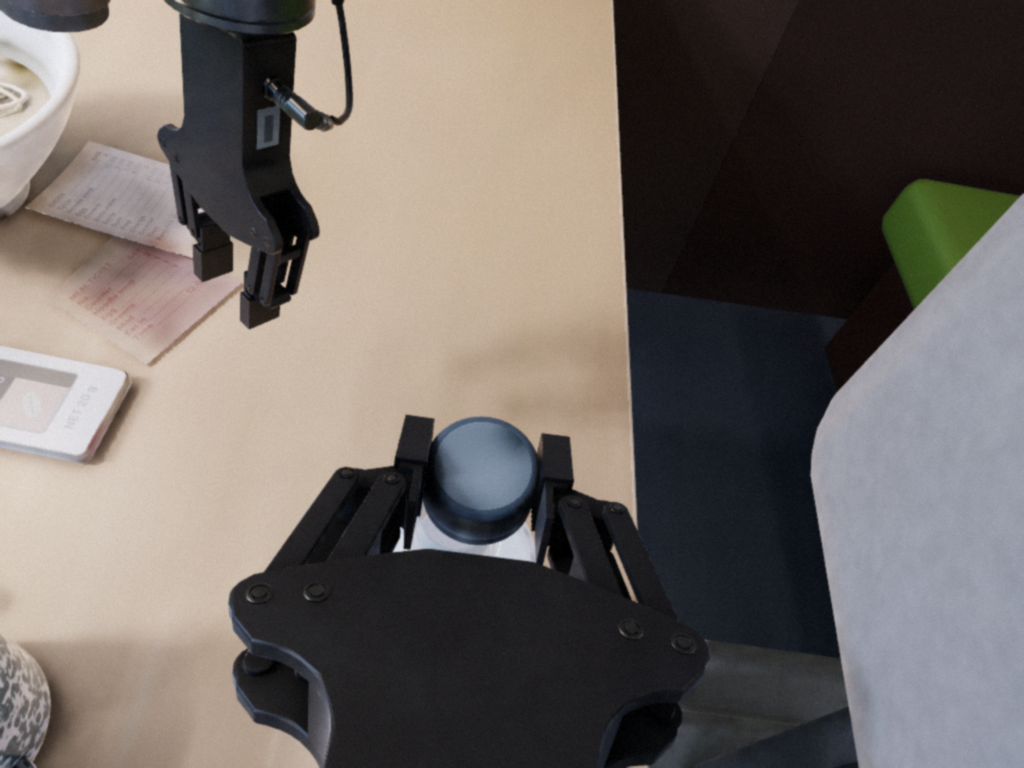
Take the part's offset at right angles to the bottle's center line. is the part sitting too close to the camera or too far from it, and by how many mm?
too close to the camera, 6 mm
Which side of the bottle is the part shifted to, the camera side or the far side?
The camera side, 6 mm.
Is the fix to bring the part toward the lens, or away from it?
Away from the lens, 6 mm.
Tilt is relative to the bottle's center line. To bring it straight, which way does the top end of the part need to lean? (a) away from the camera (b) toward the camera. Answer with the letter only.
a
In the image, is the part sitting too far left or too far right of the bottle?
Right
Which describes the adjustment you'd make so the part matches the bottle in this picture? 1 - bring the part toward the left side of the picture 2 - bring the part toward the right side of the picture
1
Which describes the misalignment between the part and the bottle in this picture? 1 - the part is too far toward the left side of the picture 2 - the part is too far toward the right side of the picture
2
